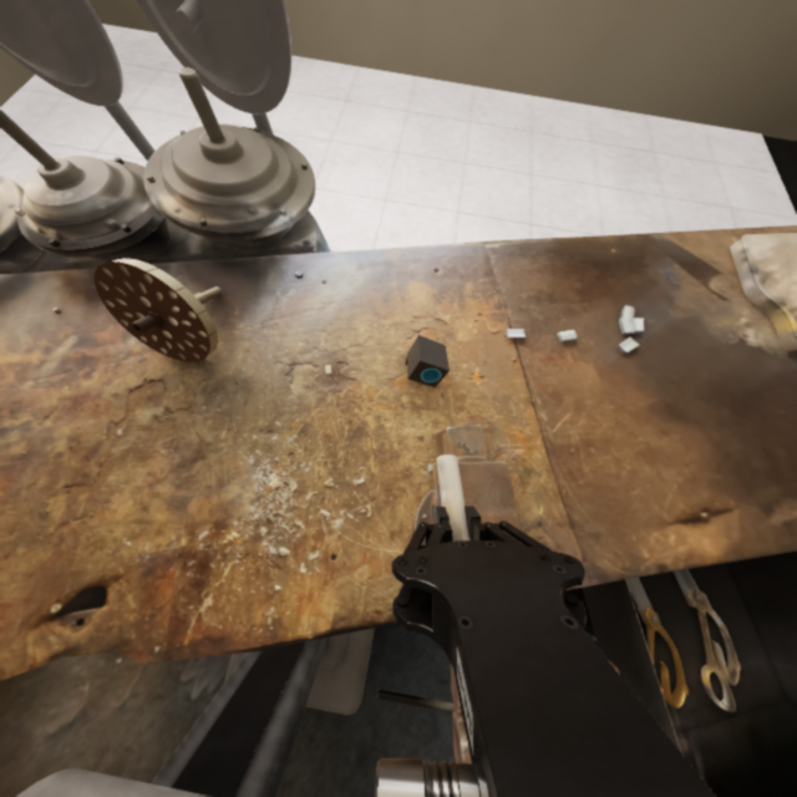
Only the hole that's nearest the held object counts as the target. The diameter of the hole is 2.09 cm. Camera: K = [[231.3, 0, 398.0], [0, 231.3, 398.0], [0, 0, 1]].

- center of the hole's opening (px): (430, 375)
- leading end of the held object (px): (446, 458)
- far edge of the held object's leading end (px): (446, 461)
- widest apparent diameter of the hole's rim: 17 px
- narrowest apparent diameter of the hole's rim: 11 px
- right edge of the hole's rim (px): (439, 374)
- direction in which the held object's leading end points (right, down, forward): [-0.01, -0.83, 0.55]
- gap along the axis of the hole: 115.8 mm
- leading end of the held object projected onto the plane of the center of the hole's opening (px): (435, 367)

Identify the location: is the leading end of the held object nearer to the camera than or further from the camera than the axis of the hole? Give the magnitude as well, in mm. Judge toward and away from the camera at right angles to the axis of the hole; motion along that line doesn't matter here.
Can't tell exactly from this view: probably between 18.0 mm nearer and 8.0 mm nearer. I'd look again from closer, or from another side.

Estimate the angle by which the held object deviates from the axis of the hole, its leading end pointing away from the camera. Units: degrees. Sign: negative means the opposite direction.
-5

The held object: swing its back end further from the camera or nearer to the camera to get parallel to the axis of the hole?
nearer
